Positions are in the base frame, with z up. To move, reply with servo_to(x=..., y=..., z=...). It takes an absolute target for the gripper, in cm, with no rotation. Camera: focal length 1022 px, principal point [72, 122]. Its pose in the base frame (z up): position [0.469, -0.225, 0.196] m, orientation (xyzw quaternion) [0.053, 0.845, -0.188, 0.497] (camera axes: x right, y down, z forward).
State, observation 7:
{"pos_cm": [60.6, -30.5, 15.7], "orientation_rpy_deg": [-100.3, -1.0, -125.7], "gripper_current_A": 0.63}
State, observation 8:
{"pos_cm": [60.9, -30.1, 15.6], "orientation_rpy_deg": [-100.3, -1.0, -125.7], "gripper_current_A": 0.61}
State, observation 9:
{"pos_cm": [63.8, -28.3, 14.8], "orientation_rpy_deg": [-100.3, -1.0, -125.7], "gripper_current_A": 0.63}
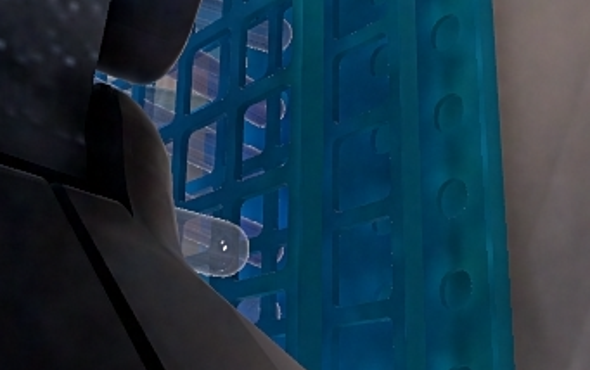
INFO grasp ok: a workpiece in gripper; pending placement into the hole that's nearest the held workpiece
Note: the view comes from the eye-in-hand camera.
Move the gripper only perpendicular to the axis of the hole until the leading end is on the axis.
servo_to(x=63.6, y=-28.8, z=14.8)
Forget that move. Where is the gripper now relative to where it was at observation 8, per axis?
[2.9, 1.8, -0.8]
